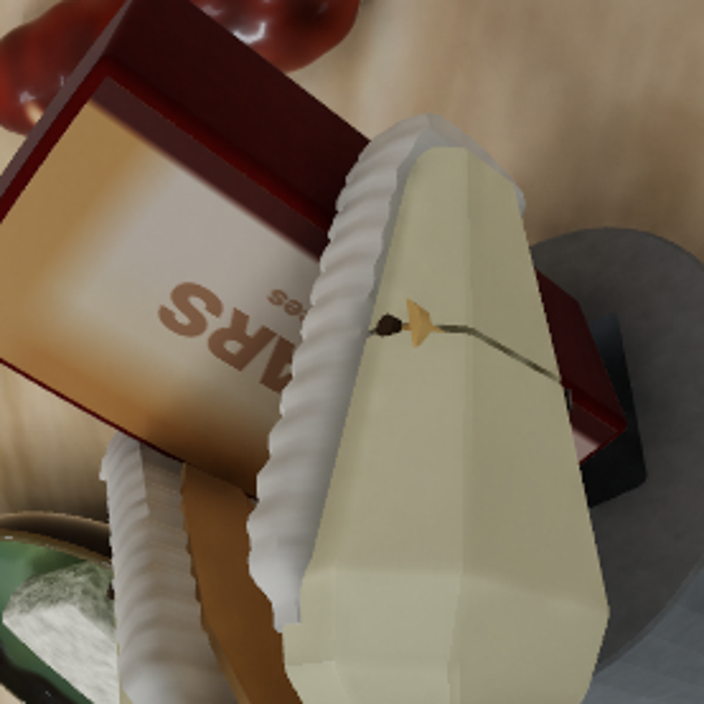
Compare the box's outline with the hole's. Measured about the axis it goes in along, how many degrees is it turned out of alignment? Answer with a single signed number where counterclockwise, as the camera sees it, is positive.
+12.4 degrees

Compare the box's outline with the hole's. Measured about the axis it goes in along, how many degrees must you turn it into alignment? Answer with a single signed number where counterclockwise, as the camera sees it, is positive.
-12.4 degrees

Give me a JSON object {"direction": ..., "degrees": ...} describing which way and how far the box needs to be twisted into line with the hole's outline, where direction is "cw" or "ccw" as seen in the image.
{"direction": "cw", "degrees": 12.4}

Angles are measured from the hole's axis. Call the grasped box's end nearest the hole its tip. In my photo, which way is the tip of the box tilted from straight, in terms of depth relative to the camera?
Toward the camera

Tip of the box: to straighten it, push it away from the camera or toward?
Away
